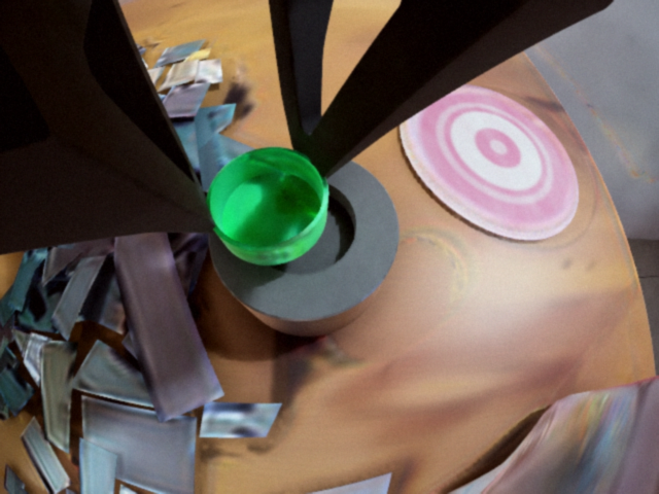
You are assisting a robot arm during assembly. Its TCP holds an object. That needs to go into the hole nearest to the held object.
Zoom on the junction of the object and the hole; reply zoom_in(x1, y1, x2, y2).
zoom_in(80, 100, 370, 390)
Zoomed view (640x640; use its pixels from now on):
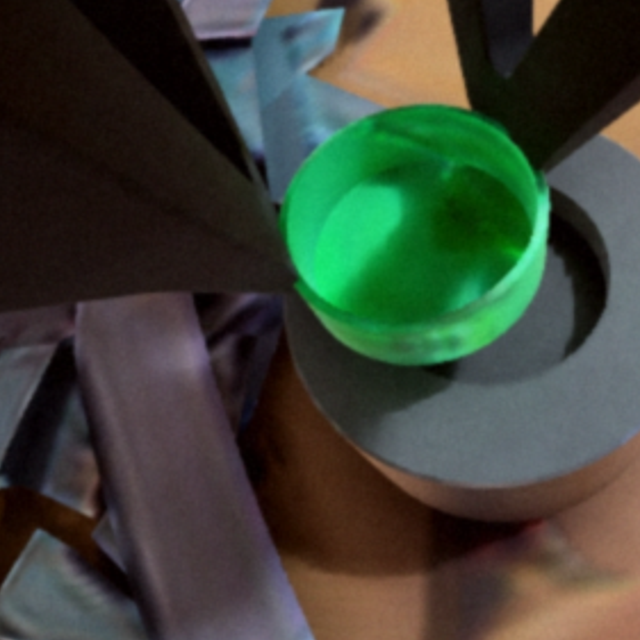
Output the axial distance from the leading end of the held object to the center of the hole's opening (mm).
6.8 mm
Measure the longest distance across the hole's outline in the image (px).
239 px
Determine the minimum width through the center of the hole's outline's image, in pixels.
208 px
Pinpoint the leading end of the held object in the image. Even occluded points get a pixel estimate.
(423, 254)
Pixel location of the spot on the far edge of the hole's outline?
(465, 177)
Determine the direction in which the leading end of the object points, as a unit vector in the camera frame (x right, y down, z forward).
[-0.02, 0.41, 0.91]
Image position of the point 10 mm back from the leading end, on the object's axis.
(410, 209)
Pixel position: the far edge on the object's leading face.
(404, 162)
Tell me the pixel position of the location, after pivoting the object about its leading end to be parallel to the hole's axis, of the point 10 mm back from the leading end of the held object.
(409, 208)
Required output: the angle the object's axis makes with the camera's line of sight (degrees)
31°
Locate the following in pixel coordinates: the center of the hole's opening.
(489, 270)
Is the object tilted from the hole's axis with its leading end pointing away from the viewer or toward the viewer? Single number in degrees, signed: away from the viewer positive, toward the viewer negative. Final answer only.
0
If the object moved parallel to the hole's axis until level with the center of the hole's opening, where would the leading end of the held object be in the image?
(432, 280)
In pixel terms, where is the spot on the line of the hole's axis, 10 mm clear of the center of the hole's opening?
(483, 230)
